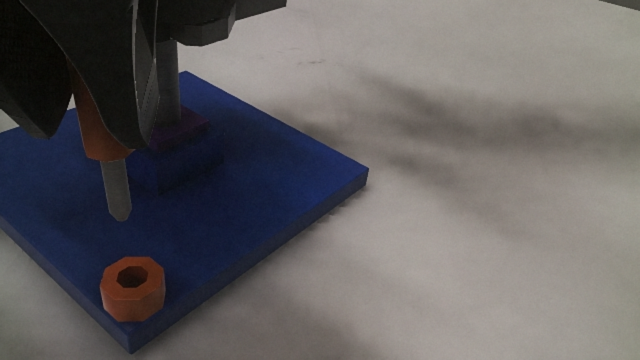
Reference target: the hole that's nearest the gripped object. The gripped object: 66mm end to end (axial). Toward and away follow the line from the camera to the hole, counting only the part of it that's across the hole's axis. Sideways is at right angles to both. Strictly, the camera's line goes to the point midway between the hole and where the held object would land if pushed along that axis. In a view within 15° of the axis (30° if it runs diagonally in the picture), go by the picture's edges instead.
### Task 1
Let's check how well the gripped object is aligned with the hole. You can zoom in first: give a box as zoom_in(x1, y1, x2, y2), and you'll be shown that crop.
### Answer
zoom_in(40, 110, 230, 300)
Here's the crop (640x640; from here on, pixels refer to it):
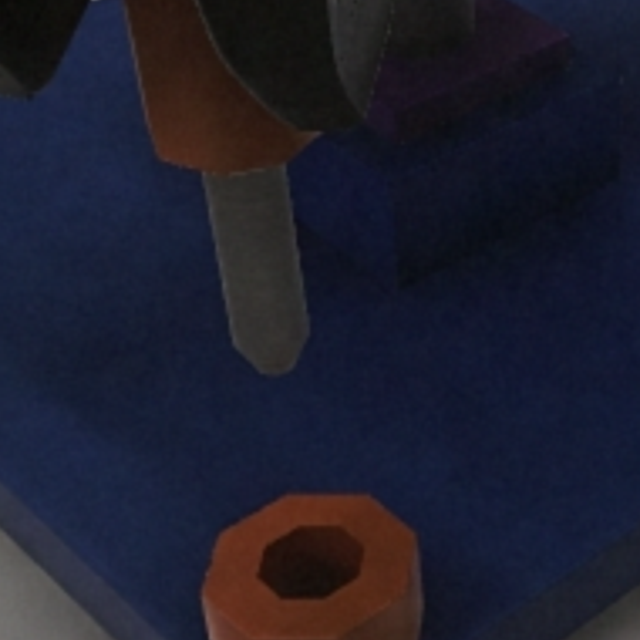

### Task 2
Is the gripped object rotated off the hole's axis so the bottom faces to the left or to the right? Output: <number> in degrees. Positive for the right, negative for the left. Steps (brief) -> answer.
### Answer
Bottom at (276, 365)
30 mm back along its center line: (234, 111)
If it were straight, that would be at (240, 108)
The difference has a component of 5.9 px to the left
At about 12.16 px/mm, that's 5.9 / 12.16 = 0.5 mm
Its top leans asin(0.5 / 30) = 1° that way, so its bottom points to the right
Final answer: 1

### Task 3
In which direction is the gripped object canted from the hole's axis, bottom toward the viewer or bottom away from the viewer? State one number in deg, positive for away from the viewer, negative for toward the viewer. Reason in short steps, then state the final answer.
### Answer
If it were straight, the gripped object would be seen about 50° from end-on
It's seen about 49° from end-on
Its top leans 50 - 49 = 1° toward the viewer, so its bottom points away from the viewer
Final answer: 1

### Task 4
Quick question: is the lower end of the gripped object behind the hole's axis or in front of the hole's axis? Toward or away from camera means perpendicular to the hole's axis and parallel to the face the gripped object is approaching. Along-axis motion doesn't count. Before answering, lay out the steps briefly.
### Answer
Bottom at (276, 365), hole at (311, 561)
Gap along the axis ≈ 21.6 mm
Pushed straight in, it lands at (298, 520)
Its miss has a component of 43.1 px away from the viewer
Scale that way ≈ 6.9 px/mm
Offset = 43.1 / 6.9 = 6.2 mm
Final answer: Behind

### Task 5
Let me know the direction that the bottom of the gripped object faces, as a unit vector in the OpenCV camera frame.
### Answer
[-0.10, 0.79, 0.60]
